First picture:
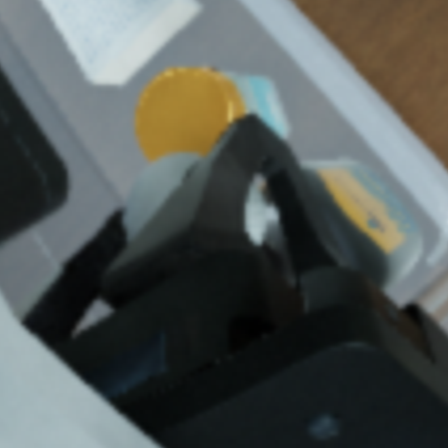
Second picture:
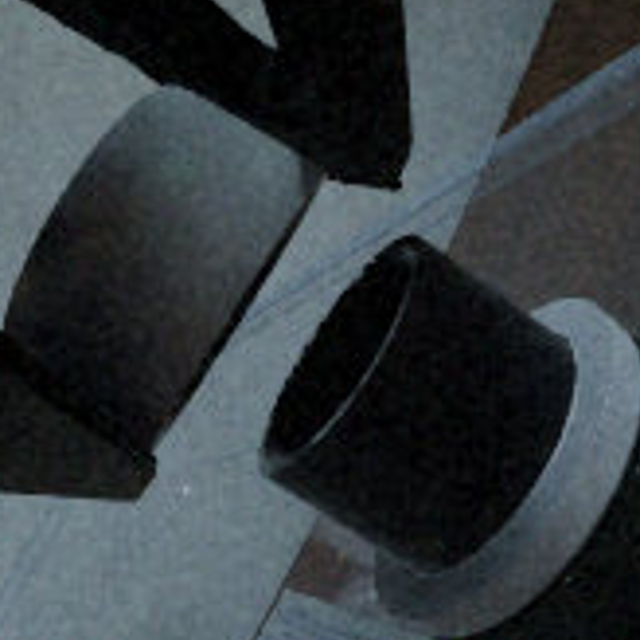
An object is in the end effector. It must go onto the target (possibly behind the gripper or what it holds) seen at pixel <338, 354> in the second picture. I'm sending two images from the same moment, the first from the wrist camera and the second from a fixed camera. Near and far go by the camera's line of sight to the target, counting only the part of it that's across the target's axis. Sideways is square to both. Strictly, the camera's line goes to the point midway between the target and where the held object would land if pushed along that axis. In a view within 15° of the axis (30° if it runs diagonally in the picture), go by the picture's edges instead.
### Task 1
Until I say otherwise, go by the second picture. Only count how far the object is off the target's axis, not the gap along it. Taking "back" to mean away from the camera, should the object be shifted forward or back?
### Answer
forward

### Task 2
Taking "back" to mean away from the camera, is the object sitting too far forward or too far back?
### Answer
too far back

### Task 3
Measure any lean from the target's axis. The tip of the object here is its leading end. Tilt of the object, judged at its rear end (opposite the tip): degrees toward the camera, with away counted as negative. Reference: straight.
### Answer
-11°

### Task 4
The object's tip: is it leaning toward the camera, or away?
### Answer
toward

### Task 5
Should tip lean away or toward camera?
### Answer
away
